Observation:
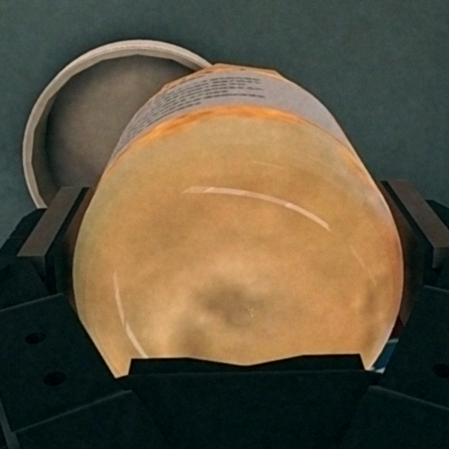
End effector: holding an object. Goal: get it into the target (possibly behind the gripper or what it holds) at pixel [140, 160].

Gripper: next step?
Tilt the object's back end 4° right, pivoting on its leading end. Shift the object 27.1 mm left and 2.2 mm toward the camera. Then guide it straight in.
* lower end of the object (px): [231, 166]
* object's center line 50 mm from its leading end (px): [236, 245]
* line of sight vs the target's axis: 19°
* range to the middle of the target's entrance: 19.5 cm
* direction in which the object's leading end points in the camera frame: [-0.01, -0.27, 0.96]
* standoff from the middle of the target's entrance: 4.1 mm
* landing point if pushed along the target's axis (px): [230, 162]
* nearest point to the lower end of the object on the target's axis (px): [140, 165]
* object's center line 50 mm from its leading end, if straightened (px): [251, 240]
